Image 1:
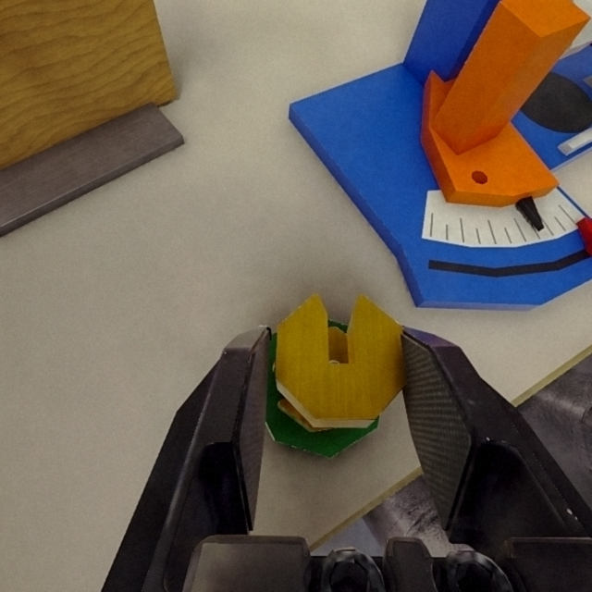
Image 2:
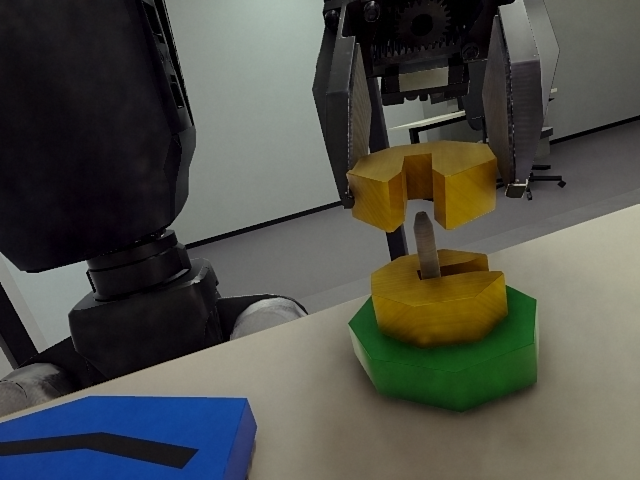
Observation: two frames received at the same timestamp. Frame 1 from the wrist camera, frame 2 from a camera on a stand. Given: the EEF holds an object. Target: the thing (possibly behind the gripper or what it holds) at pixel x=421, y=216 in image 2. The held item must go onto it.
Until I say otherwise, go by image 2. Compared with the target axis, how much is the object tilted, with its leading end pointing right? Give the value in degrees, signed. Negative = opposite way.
-5.4

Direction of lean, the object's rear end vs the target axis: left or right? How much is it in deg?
5.4° right

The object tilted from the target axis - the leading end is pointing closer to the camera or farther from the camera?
farther

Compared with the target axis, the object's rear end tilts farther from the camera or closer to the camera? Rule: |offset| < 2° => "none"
closer

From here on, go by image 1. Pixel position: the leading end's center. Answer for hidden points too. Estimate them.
(337, 365)

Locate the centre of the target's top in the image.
(335, 367)

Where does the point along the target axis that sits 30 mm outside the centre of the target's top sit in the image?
(360, 344)

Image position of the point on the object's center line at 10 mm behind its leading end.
(340, 354)

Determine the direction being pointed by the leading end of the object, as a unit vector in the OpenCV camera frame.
[0.01, 0.48, 0.87]

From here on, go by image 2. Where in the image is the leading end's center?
(420, 203)

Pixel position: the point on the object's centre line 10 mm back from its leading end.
(418, 169)

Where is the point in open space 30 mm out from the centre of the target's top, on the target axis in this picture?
(403, 106)

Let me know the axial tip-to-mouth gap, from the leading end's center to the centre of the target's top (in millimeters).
4

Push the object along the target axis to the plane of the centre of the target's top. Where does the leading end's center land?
(422, 215)

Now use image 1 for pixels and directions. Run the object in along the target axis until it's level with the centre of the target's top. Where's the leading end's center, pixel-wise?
(334, 367)

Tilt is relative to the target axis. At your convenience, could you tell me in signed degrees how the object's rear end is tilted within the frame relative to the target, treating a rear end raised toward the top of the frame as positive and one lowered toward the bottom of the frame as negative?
+7.4°

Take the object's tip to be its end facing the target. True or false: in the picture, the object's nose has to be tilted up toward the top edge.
True
